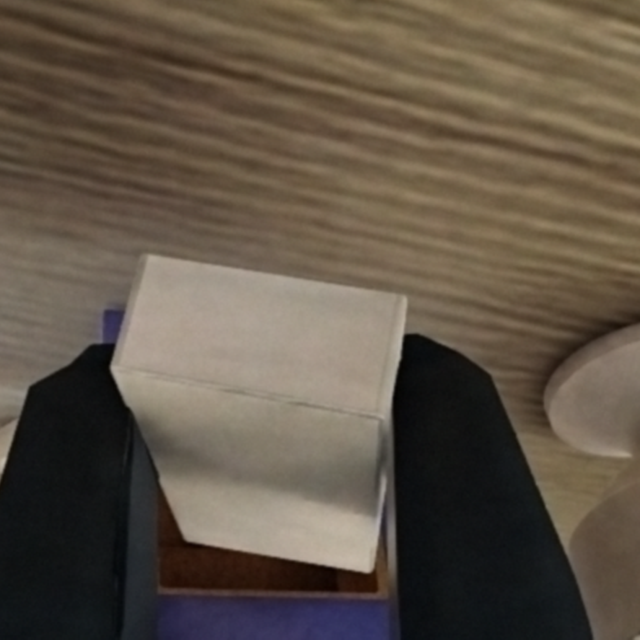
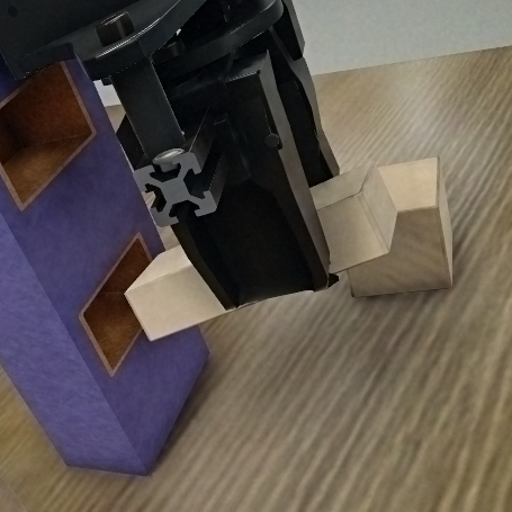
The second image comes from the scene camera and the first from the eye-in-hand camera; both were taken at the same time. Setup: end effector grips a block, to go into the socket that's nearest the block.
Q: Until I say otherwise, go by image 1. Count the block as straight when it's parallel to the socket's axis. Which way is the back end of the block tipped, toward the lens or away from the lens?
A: Toward the lens
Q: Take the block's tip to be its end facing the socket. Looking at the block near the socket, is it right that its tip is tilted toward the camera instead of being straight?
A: No
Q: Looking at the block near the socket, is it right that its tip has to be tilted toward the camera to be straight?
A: Yes
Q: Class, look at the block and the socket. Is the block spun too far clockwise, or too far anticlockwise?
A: clockwise
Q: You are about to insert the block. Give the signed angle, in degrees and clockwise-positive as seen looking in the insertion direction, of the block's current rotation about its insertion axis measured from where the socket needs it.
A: +13.6°
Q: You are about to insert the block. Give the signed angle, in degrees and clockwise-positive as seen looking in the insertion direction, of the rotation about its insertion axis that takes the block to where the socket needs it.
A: -13.6°
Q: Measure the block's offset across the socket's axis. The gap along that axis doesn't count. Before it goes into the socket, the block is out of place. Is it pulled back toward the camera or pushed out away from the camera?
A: Pulled back
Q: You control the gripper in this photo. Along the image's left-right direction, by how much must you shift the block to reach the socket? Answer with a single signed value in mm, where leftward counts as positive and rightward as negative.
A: +2 mm
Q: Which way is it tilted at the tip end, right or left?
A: right
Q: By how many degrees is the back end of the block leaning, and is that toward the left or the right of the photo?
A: 8.0°, toward the left.
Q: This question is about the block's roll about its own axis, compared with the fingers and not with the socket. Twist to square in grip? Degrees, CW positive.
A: -12.3°
